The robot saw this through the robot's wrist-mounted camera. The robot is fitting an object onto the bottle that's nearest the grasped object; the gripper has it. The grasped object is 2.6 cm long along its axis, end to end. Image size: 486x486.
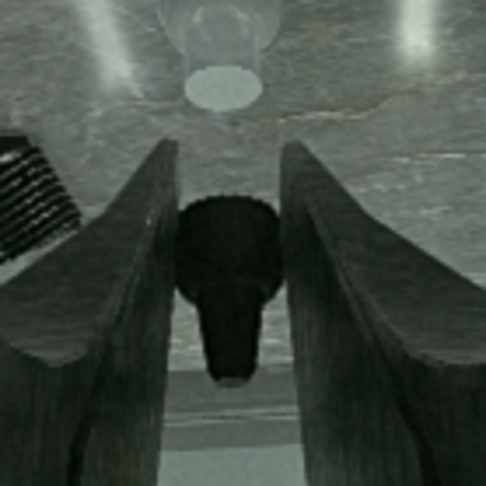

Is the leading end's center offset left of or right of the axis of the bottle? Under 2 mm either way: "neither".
neither

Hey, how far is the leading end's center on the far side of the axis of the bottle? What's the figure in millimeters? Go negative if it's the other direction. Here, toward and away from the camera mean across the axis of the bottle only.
7.4

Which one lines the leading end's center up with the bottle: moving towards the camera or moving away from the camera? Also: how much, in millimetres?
7.4 mm towards
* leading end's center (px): (227, 219)
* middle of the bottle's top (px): (222, 88)
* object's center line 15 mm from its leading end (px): (230, 313)
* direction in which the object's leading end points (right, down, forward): [-0.02, -0.75, 0.66]

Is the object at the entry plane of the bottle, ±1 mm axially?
no
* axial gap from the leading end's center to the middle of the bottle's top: 18.3 mm
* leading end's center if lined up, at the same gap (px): (225, 194)
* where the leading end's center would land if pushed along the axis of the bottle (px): (225, 116)
